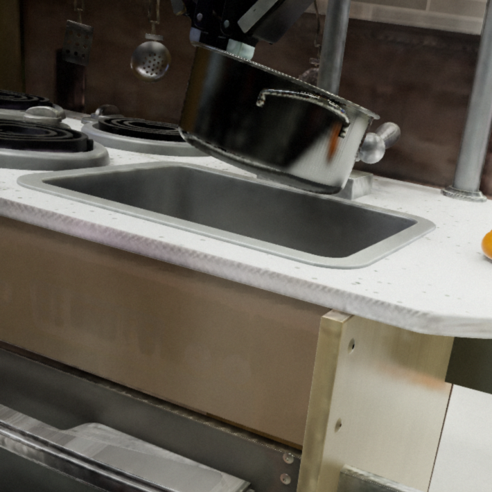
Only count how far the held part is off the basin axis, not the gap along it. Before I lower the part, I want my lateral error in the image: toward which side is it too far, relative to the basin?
The right.

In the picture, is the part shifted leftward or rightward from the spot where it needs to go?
It's shifted rightward.

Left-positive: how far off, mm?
-11 mm

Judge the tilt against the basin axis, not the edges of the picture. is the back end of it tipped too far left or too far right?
right

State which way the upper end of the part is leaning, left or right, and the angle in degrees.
Right, 12.7 degrees

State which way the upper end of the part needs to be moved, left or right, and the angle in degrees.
Left, 12.7 degrees

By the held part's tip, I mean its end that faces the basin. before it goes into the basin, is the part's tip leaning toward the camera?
yes

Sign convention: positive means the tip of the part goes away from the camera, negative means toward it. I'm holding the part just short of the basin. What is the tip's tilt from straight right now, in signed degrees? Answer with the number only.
-3.3

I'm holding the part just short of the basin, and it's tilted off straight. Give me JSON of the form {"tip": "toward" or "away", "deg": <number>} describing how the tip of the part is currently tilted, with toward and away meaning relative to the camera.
{"tip": "toward", "deg": 3.3}
